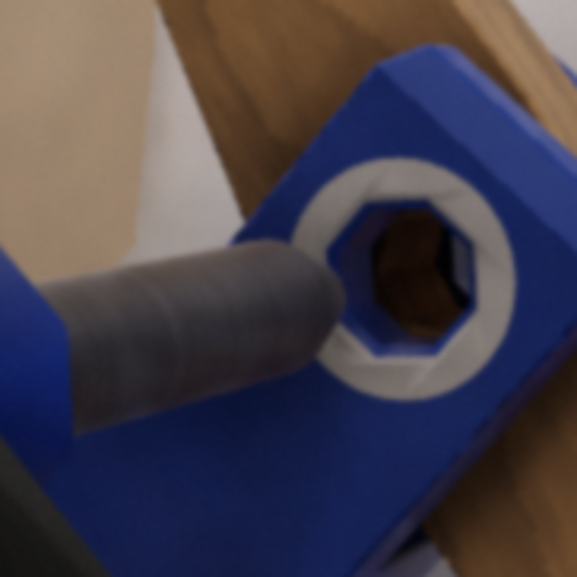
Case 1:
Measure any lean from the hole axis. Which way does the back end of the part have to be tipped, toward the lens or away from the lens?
Toward the lens

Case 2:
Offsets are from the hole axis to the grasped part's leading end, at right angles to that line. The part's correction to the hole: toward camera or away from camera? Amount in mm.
Toward camera, 4 mm.
